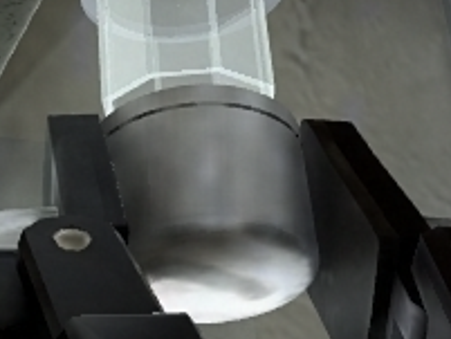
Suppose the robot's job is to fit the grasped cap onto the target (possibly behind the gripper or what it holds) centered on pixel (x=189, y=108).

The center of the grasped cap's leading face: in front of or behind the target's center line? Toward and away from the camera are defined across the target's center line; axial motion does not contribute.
Behind
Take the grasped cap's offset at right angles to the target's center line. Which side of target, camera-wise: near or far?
Far.
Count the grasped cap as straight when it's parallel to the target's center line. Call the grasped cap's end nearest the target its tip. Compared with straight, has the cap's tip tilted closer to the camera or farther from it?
Farther from the camera.
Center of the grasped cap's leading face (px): [192, 142]
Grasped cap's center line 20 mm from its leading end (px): [205, 265]
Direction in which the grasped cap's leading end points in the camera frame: [0.04, -0.82, 0.58]
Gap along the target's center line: 4.4 mm
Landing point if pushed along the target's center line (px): [190, 115]
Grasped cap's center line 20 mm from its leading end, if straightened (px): [205, 272]
